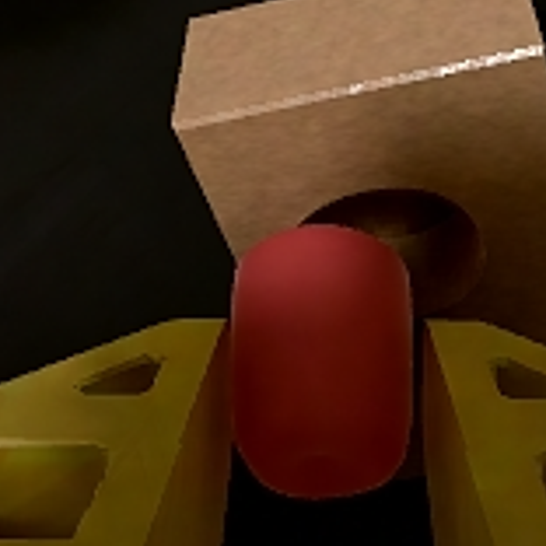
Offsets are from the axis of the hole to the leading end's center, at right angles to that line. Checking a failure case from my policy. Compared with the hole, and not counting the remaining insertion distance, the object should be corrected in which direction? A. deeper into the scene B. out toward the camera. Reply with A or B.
A
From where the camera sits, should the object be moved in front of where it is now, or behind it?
behind
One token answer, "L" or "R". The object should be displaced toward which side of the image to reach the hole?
R
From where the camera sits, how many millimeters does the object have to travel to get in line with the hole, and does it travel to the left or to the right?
6.2 mm, to the right
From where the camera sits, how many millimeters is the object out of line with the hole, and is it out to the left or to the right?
6.2 mm, to the left
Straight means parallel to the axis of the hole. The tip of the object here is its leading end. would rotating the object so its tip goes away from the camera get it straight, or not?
yes
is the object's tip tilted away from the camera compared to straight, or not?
no
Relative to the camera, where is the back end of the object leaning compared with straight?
Away from the camera
